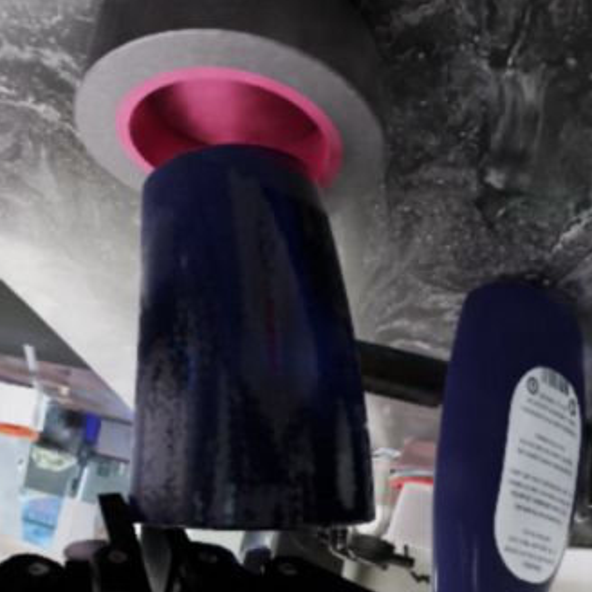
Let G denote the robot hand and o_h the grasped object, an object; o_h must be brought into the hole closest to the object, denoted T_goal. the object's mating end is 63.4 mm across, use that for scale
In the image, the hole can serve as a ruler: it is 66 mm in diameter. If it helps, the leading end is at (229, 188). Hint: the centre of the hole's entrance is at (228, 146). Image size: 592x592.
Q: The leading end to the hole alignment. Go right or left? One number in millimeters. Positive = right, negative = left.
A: -2
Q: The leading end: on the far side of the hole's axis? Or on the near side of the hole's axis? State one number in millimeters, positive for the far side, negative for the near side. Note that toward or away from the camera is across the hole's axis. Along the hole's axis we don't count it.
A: +10
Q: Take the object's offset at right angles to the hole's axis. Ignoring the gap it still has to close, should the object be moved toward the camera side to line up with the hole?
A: Yes
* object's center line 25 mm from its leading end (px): (238, 256)
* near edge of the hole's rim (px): (234, 80)
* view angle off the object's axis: 61°
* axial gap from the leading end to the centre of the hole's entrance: 10 mm
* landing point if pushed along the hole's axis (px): (232, 164)
